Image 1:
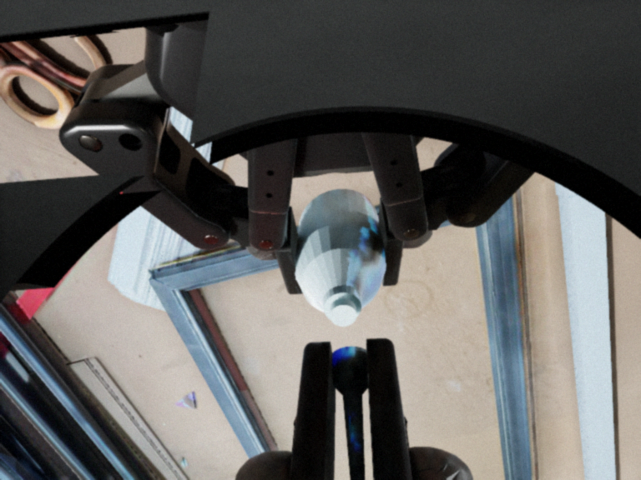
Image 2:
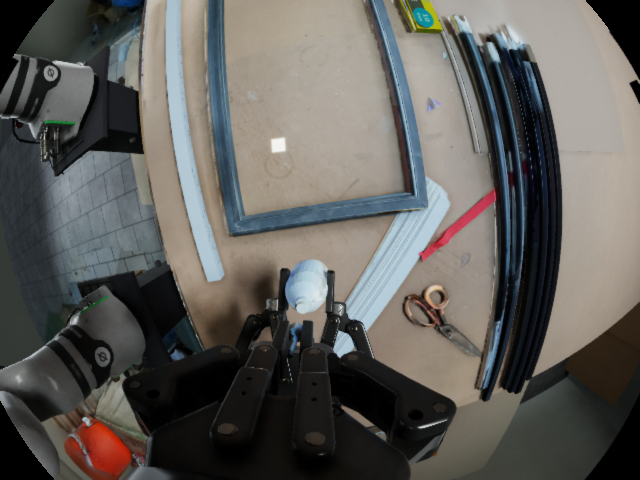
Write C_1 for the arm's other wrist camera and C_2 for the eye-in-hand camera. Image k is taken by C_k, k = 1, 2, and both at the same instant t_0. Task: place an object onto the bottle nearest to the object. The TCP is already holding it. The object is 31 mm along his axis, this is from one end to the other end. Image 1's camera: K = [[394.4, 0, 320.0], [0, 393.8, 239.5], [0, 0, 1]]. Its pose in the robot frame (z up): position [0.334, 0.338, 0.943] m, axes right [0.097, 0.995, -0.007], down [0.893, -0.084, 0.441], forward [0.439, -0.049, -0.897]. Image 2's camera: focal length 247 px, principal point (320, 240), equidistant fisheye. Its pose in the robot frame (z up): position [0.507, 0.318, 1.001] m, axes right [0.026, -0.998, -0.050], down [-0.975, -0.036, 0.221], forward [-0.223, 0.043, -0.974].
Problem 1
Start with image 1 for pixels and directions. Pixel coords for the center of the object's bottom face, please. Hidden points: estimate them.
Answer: (350, 362)
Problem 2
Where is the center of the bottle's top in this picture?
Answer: (343, 315)
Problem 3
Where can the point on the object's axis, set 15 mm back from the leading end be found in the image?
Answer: (354, 413)
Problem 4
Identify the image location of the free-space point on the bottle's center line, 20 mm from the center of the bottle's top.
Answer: (346, 358)
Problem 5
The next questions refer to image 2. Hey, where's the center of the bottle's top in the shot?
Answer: (302, 308)
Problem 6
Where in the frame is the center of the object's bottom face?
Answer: (296, 331)
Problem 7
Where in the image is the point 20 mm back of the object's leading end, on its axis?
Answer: (292, 345)
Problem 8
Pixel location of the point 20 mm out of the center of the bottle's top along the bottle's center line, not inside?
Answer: (298, 322)
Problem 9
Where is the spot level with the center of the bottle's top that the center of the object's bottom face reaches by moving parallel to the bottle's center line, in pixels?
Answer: (300, 312)
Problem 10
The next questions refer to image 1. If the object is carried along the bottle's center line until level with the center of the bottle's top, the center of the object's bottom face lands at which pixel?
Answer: (345, 306)
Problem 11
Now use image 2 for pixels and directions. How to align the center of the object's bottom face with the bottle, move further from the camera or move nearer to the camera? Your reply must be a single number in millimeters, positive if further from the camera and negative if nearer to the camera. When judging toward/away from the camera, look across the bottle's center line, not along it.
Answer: -3.9
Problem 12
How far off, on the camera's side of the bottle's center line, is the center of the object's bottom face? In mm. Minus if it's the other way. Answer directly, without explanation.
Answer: -3.9
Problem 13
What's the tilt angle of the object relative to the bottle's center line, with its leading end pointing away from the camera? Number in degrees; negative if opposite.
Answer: +8
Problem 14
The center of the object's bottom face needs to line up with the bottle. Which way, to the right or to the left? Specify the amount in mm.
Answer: right, 0.2 mm
